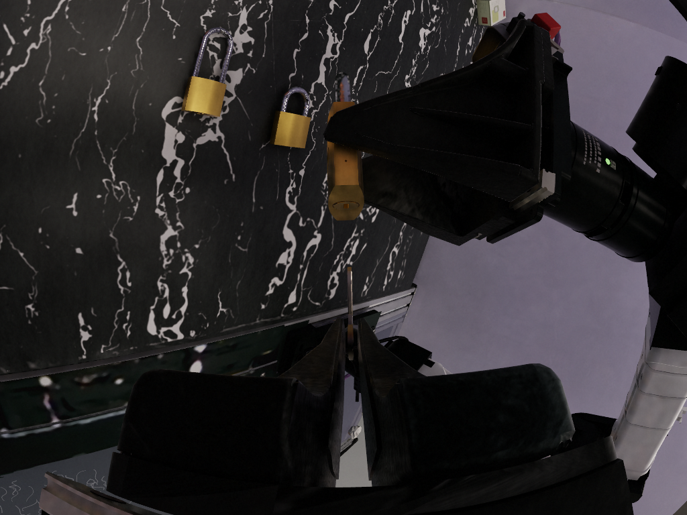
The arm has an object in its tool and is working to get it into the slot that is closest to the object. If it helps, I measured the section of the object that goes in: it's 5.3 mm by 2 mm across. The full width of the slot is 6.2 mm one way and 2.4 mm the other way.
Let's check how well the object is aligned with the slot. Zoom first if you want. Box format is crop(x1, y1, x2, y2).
crop(250, 150, 460, 360)
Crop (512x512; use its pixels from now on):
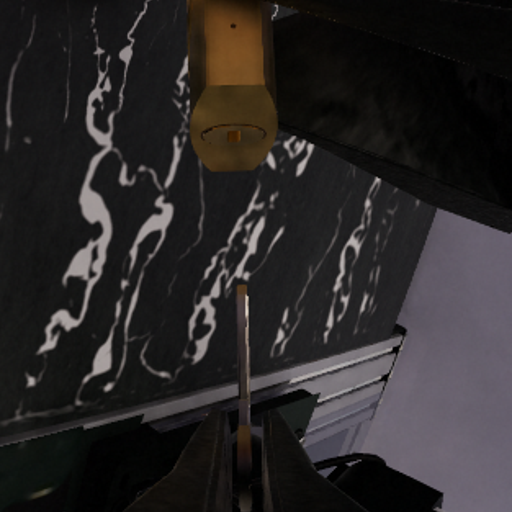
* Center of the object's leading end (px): (241, 284)
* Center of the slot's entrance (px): (233, 136)
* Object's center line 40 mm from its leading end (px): (245, 501)
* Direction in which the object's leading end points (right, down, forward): [-0.02, -1.00, 0.07]
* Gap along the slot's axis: 26.1 mm
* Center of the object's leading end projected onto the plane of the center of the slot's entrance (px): (237, 147)
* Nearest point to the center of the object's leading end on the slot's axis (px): (238, 280)
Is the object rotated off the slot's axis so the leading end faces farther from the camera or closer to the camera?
Closer
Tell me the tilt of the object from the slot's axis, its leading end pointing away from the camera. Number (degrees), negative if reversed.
-5
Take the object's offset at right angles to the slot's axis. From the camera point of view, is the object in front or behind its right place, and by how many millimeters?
Behind, 6.7 mm
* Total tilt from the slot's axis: 5 degrees
